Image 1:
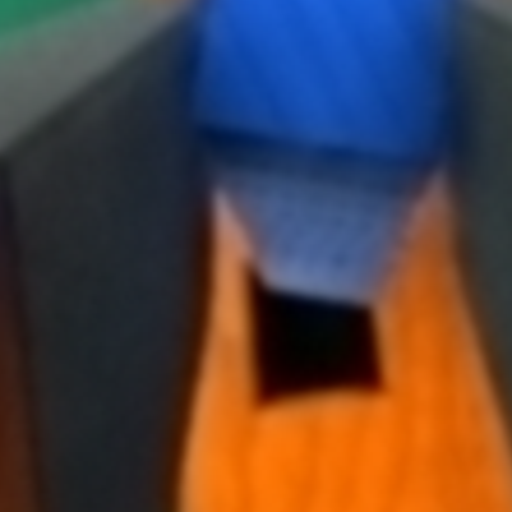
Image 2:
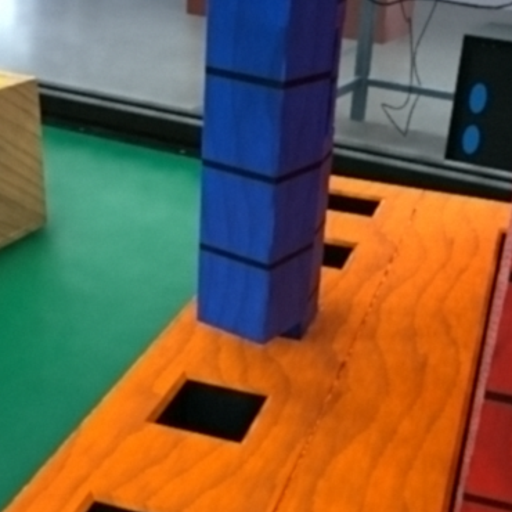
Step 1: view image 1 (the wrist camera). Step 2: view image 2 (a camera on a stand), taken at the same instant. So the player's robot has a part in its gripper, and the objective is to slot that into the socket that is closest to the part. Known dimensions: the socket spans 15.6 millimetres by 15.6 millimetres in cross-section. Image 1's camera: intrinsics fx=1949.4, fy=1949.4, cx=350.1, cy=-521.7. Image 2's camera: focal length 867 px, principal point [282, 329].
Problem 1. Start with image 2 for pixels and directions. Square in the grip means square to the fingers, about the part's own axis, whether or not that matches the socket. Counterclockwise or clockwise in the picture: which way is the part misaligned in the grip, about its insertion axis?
clockwise
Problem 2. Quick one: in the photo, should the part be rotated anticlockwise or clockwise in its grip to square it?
It should be rotated anticlockwise in its grip.
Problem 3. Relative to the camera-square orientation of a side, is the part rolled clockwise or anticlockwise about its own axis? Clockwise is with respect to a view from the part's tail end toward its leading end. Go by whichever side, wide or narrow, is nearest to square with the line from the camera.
Clockwise
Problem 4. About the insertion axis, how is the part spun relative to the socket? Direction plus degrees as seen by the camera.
CW 16.4°
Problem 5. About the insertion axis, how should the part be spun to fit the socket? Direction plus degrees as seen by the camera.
CCW 16.4°
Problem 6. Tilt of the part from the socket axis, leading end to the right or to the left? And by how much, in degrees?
Left, 0.7°
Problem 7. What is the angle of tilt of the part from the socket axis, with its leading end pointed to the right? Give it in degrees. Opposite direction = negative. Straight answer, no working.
-0.7
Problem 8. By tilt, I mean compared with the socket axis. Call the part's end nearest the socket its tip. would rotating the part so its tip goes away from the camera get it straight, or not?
yes
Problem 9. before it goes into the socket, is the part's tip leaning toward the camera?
yes
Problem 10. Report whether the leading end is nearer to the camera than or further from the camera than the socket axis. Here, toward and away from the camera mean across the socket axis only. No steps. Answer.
Further
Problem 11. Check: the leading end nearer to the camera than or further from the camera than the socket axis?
Further
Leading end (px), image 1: [331, 234]
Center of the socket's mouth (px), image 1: [314, 325]
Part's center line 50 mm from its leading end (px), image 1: [331, 189]
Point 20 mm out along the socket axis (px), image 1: [313, 324]
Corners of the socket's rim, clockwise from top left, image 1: [241, 263], [371, 246], [388, 388], [255, 407]
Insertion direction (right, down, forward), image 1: [-0.01, 0.40, 0.91]
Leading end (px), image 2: [252, 320]
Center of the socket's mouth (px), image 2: [212, 405]
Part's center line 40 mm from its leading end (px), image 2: [267, 85]
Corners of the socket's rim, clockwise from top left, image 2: [185, 372], [272, 390], [242, 442], [148, 420]
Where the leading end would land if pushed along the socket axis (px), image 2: [248, 381]
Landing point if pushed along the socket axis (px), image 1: [331, 239]
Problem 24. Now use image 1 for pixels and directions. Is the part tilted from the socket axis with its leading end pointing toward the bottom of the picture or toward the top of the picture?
Down
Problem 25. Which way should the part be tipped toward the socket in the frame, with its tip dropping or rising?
rising
